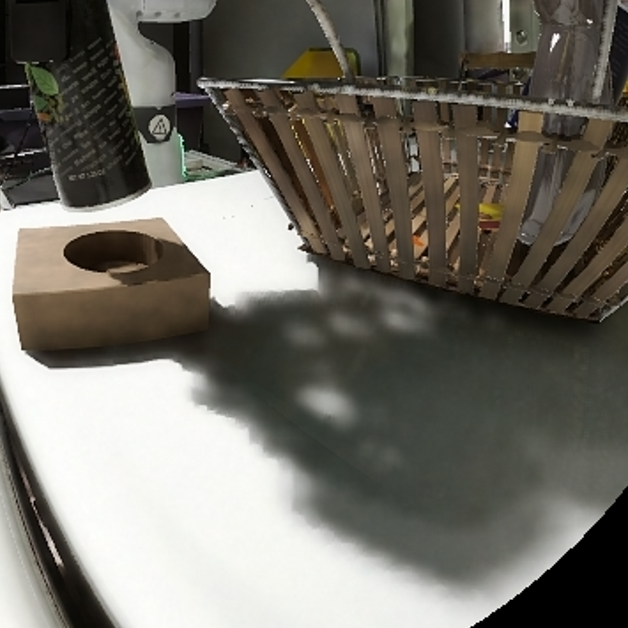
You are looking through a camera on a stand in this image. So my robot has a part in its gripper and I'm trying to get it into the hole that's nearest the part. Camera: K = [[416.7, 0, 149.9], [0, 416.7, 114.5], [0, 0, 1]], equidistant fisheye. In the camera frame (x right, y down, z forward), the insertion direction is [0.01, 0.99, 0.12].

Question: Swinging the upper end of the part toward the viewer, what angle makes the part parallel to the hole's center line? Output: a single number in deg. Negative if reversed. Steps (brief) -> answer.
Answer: If it were straight, the part would be seen about 72° from end-on
It's seen about 74° from end-on
Its upper end leans 74 - 72 = 2° away from the viewer, so its leading end points toward the viewer
So: 2
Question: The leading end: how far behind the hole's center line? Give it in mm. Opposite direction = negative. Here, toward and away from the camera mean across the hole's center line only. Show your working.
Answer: Leading end at [106, 195], hole at [113, 249]
Gap along the axis ≈ 24.6 mm
Pushed straight in, it lands at [108, 247]
Its miss has a component of 2.5 px away from the viewer
Scale that way ≈ 0.94 px/mm
Offset = 2.5 / 0.94 = 2.7 mm
So: 2.7
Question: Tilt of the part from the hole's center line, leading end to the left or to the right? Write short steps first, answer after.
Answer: Leading end at [106, 195]
50 mm back along its center line: [77, 81]
If it were straight, that would be at [103, 78]
The difference has a component of 26.7 px to the left
At about 2.41 px/mm, that's 26.7 / 2.41 = 11.1 mm
Its upper end leans asin(11.1 / 50) = 13° that way, so its leading end points to the right
So: Right
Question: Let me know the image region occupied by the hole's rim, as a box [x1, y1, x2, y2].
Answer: [63, 230, 164, 273]
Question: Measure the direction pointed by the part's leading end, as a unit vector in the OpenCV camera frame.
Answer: [0.23, 0.97, 0.11]
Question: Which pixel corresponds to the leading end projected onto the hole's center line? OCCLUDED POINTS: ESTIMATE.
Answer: [111, 197]
